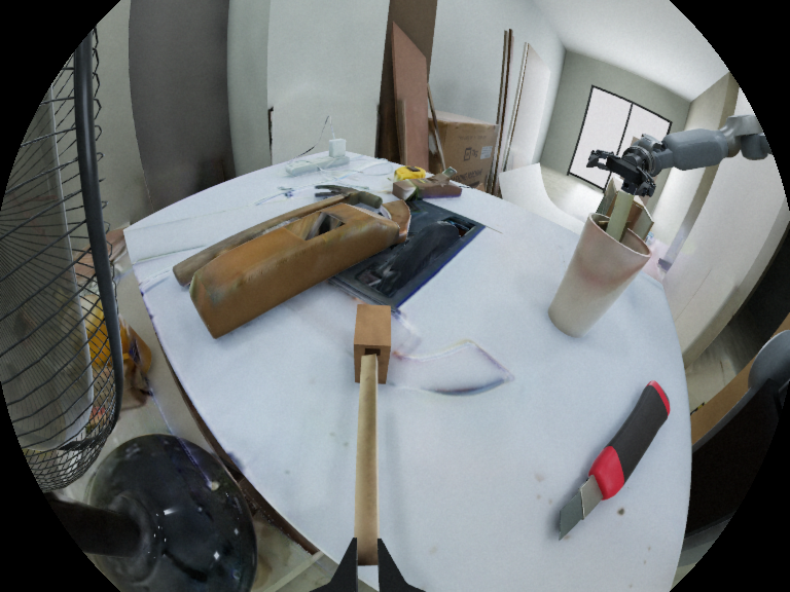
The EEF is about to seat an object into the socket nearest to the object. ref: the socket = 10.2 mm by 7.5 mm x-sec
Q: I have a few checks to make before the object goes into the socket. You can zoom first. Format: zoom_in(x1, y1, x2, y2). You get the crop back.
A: zoom_in(330, 310, 440, 420)
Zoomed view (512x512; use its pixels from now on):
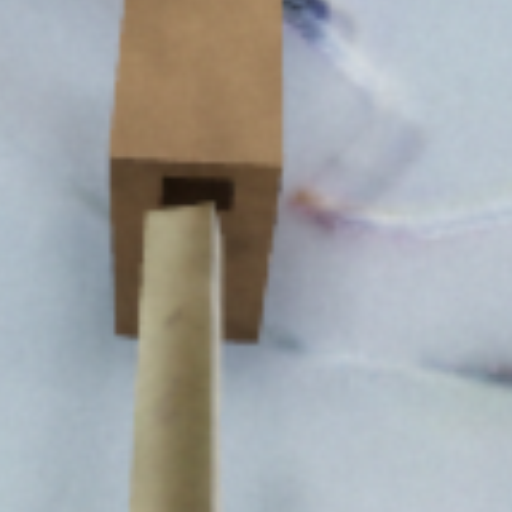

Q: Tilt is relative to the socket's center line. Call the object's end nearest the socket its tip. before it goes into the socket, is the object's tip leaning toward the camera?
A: no

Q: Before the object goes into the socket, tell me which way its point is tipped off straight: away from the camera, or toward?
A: Away

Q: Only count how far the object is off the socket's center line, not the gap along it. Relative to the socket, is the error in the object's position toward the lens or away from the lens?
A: Toward the lens

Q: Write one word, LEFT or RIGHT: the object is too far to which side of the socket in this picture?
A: LEFT

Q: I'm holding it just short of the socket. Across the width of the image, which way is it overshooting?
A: To the left.

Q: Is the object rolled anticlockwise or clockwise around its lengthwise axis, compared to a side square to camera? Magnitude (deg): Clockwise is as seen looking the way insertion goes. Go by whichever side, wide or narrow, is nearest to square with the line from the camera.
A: Can't tell exactly from this view: probably between 10.0° anticlockwise and 41.0° anticlockwise. I'd look again from closer, or from another side.

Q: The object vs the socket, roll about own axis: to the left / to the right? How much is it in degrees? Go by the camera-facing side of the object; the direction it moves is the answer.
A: Can't tell exactly from this view: somewhere between 30.0° left and 0.0°. A closer look or another angle would help.
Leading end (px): (184, 223)
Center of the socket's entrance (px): (197, 194)
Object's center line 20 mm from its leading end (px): (180, 343)
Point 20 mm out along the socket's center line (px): (192, 319)
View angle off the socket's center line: 54.1°
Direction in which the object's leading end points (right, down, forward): [-0.05, -0.52, 0.85]
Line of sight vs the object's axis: 44.3°
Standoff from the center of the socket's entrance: 12 mm
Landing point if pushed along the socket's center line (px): (187, 151)
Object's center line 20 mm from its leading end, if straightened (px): (178, 362)
